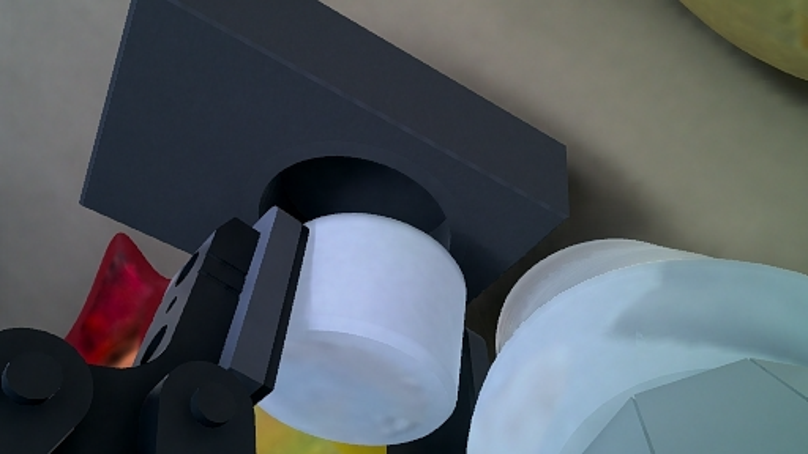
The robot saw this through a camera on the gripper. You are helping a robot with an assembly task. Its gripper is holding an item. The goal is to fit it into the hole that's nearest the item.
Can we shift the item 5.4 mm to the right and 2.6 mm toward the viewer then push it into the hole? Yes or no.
No. That move goes the wrong way. Move the item 5.4 mm to the left and 2.6 mm toward the viewer. Then slide it straight in.
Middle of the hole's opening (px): (353, 232)
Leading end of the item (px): (369, 280)
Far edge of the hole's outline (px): (339, 290)
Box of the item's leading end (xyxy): [274, 209, 466, 338]
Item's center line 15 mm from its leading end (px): (354, 344)
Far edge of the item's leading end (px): (354, 334)
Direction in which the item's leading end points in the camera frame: [0.14, -0.70, 0.70]
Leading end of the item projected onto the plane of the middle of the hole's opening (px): (377, 247)
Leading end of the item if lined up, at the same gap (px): (344, 265)
